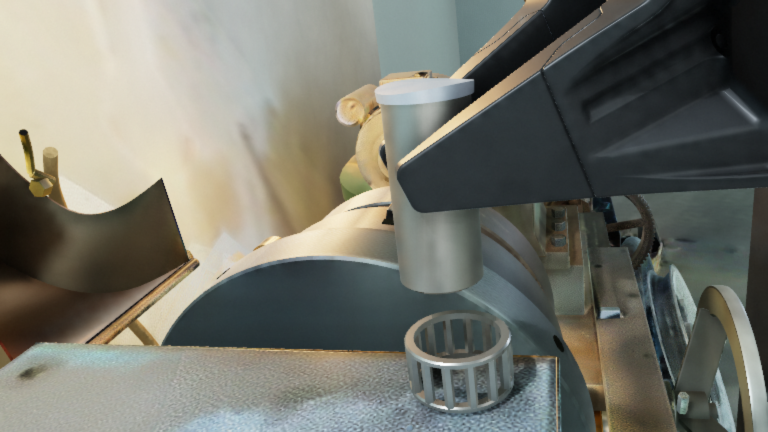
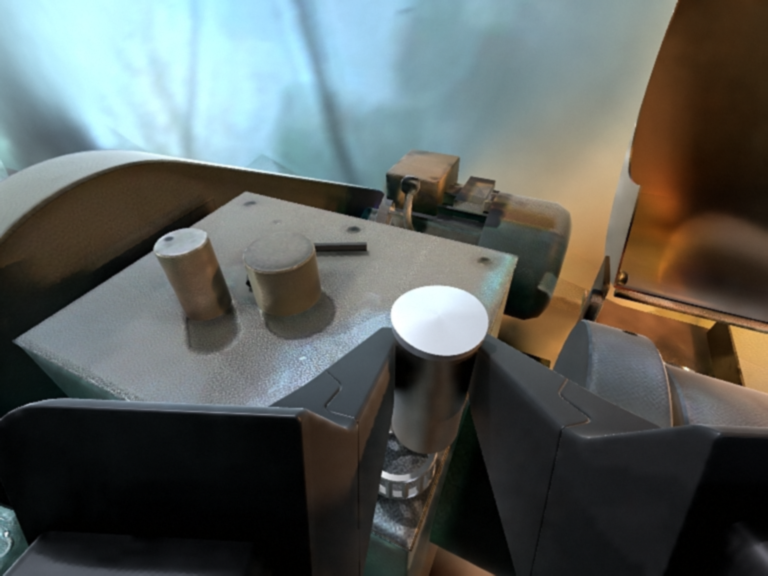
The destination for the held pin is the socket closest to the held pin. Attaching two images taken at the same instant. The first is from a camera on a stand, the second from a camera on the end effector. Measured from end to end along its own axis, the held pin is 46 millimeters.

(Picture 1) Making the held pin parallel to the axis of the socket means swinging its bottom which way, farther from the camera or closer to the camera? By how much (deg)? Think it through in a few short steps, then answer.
If it were straight, the held pin would be seen about 65° from end-on
It's seen about 66° from end-on
Its top leans 66 - 65 = 1° farther from the camera, so its bottom points closer to the camera
Answer: 1 degree farther

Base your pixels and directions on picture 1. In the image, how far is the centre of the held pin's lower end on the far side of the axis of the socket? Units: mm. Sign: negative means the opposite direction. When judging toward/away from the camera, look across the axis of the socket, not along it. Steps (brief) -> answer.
Picture 1: bottom at (441, 277), socket at (456, 334)
Picture 2: bottom at (424, 422), socket at (398, 442)
Let g be the gap along the axis, d the offset away from picture 1's camera, and s the offset to the right in picture 1
s ≈ -2.2 mm
In picture 1 it looks 13.6 mm out along the axis: 0.86 g + 0.51 d = 13.6
In picture 2 it looks 7.7 mm across the axis (right is positive): 0.98 d - 0.22 s = 7.7
Solving: g = 11.4 mm, d = 7.4 mm
Answer: 7.4
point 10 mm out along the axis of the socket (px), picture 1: (453, 296)
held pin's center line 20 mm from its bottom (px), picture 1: (434, 197)
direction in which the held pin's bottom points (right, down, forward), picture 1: [0.11, 0.94, 0.31]
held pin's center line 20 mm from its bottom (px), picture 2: (430, 383)
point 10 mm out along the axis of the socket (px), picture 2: (399, 426)
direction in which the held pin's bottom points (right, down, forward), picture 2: [0.00, 0.75, 0.66]
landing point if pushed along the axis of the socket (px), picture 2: (423, 441)
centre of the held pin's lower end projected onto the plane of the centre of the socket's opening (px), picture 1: (446, 319)

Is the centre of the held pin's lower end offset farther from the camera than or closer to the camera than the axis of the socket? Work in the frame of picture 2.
farther

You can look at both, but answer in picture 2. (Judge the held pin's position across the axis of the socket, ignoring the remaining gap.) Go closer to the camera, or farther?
Closer.
